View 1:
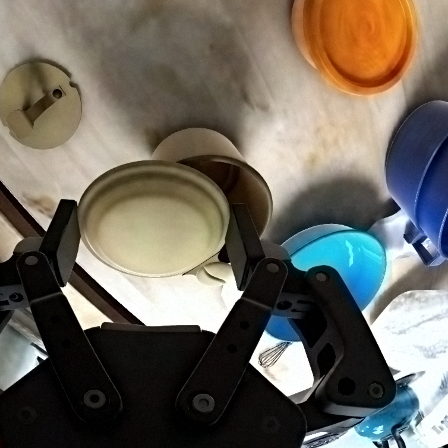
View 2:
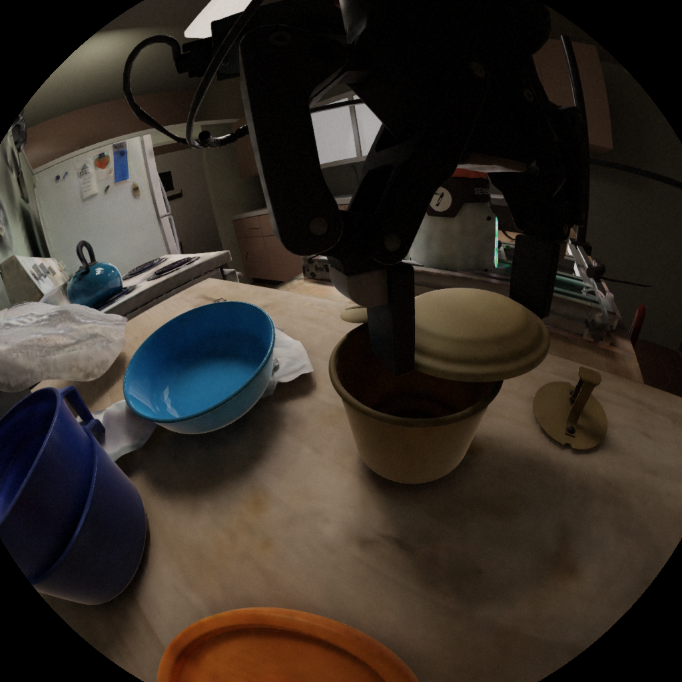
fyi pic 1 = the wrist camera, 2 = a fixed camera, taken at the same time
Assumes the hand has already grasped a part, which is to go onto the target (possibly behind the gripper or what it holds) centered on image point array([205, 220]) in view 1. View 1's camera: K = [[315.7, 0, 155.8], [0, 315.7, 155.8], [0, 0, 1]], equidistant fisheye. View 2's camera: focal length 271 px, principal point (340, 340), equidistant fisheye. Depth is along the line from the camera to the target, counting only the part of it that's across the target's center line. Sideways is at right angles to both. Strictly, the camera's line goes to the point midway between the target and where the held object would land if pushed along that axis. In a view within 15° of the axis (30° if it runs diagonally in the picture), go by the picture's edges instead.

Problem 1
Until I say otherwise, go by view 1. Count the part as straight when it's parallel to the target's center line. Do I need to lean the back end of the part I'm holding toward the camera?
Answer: Yes.
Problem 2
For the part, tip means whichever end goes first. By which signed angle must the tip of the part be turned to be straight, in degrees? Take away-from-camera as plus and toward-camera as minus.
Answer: +4°
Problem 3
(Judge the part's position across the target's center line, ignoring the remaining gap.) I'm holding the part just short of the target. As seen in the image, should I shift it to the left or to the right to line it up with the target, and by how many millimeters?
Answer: To the right, 25.6 mm
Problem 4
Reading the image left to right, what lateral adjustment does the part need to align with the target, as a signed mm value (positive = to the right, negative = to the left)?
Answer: +25.6 mm
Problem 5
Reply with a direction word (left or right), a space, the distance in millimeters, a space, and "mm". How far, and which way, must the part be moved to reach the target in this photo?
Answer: right 25.6 mm
